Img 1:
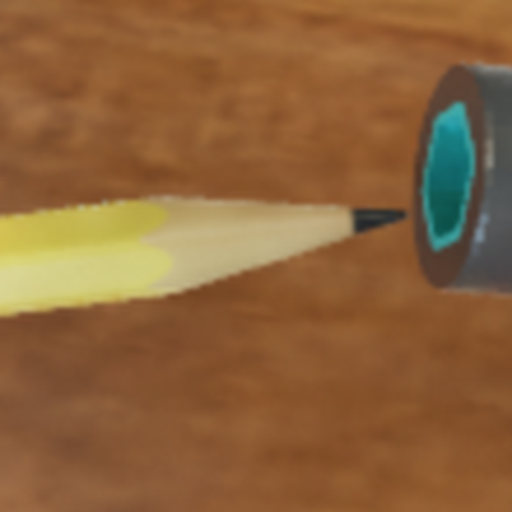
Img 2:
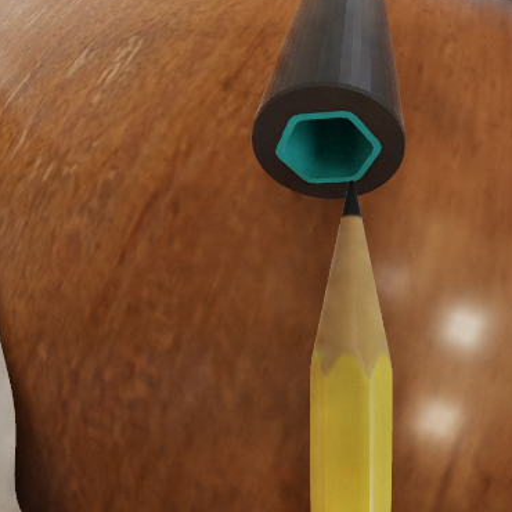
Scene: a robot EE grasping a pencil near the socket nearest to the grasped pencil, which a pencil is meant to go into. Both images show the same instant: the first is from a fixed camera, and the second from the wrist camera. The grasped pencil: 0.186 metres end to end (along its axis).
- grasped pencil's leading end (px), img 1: (409, 214)
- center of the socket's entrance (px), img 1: (447, 176)
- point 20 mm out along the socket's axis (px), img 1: (190, 151)
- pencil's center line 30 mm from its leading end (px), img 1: (16, 263)
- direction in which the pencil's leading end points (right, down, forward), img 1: [0.99, -0.13, -0.04]
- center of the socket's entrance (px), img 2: (327, 150)
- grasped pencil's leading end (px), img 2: (351, 179)
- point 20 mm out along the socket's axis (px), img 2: (311, 328)
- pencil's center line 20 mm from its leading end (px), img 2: (350, 371)
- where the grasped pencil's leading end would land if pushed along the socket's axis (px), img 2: (352, 161)
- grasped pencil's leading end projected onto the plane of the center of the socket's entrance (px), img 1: (445, 217)

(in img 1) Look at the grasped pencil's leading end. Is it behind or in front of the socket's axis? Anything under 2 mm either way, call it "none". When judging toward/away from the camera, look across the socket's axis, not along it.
none

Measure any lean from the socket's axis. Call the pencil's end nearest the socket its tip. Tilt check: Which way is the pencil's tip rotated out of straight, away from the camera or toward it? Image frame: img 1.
The tip is rotated 16° toward the camera.

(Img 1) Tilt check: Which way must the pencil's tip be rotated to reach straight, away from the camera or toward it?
The tip must be rotated 16° away from the camera.

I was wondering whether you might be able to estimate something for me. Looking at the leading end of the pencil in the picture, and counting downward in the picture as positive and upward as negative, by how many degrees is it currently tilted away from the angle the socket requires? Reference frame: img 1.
-13°

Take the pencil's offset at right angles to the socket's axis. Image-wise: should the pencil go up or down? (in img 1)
Up

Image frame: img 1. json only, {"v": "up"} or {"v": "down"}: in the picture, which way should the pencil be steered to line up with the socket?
{"v": "up"}

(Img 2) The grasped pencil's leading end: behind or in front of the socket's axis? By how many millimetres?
behind, 1.4 mm

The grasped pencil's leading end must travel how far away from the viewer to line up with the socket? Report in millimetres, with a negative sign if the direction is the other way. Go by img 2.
-1.4
